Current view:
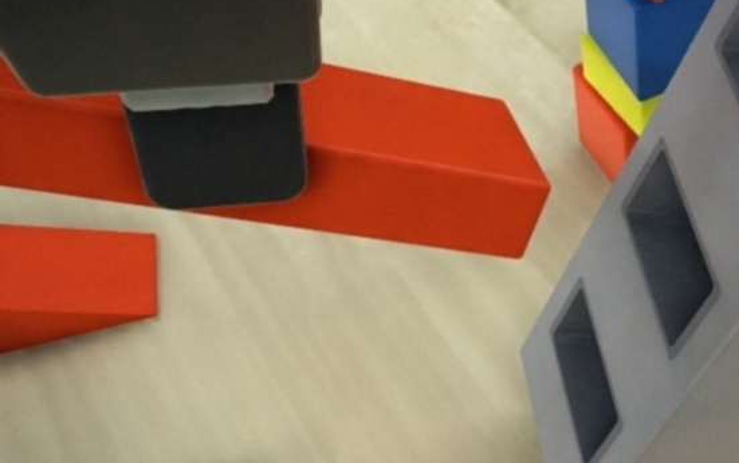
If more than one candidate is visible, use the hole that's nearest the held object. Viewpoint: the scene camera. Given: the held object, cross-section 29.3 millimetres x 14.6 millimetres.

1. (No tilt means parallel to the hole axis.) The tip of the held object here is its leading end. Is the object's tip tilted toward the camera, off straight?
No.

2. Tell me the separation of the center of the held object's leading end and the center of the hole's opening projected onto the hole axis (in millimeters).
27 mm

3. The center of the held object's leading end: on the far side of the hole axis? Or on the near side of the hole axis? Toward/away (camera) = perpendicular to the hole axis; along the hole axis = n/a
far side

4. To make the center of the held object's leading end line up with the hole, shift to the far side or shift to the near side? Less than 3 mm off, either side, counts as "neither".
near side

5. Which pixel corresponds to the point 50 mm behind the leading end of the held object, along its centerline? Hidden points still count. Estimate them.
(211, 124)

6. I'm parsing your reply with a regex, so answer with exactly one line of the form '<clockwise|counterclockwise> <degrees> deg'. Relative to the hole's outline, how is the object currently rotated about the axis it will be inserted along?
counterclockwise 15 deg

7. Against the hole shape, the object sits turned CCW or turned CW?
CCW

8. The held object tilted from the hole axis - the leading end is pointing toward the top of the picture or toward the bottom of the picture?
down

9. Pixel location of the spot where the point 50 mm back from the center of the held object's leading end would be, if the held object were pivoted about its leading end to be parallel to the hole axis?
(207, 144)

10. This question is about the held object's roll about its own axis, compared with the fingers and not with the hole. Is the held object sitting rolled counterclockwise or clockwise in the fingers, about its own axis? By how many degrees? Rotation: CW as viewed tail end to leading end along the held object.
counterclockwise, 15 degrees

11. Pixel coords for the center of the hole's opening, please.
(666, 246)

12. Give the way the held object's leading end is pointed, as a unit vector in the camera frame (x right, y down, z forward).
[0.90, 0.13, 0.41]

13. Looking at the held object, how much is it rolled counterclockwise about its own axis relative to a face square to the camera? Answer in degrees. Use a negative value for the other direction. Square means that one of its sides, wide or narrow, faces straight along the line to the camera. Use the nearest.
-28

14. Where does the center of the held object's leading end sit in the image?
(513, 177)

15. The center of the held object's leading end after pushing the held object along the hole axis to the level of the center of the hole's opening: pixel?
(657, 192)
